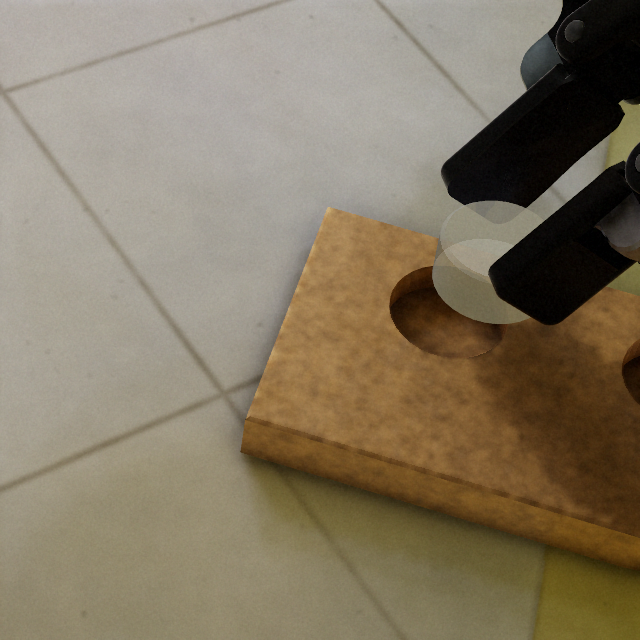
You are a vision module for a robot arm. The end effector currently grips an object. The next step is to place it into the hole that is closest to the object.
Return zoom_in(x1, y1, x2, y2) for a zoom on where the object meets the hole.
zoom_in(270, 200, 610, 540)
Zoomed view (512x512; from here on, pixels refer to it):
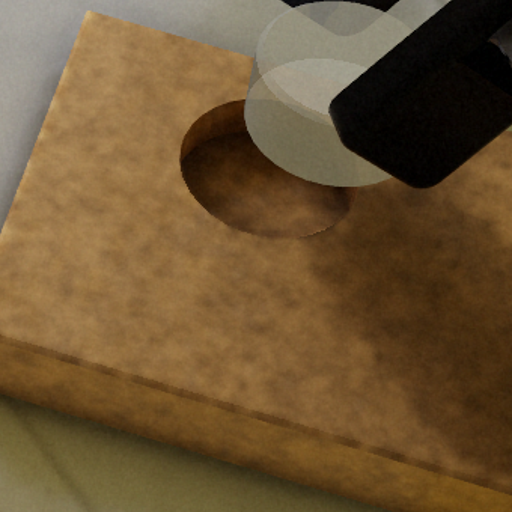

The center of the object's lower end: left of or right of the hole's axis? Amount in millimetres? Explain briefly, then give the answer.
Leading end at (333, 121), hole at (269, 167)
Gap along the axis ≈ 9.5 mm
Pushed straight in, it lands at (321, 161)
Its miss has a component of 48.1 px right
Scale that way ≈ 6.58 px/mm
Offset = 48.1 / 6.58 = 7.3 mm
Final answer: 7.3 mm right

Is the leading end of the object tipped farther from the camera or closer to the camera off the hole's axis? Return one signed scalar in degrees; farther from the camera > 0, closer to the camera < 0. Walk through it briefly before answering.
If it were straight, the object would be seen about 43° from end-on
It's seen about 46° from end-on
Its back end leans 46 - 43 = 3° farther from the camera, so its leading end points closer to the camera
Final answer: -3

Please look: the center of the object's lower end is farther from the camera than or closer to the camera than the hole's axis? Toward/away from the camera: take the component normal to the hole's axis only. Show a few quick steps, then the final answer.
Leading end at (333, 121), hole at (269, 167)
Gap along the axis ≈ 9.5 mm
Pushed straight in, it lands at (321, 161)
Its miss has a component of 19.0 px farther from the camera
Scale that way ≈ 4.89 px/mm
Offset = 19.0 / 4.89 = 3.9 mm
Final answer: farther

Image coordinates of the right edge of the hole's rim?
(357, 192)

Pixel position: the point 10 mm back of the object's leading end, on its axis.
(344, 73)

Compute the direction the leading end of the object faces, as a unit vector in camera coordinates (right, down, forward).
[-0.10, 0.68, 0.72]

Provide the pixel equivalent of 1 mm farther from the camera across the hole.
4.9

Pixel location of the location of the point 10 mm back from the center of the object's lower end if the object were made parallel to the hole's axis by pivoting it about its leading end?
(346, 76)

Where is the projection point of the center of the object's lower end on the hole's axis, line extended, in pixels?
(280, 126)

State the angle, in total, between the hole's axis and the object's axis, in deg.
4
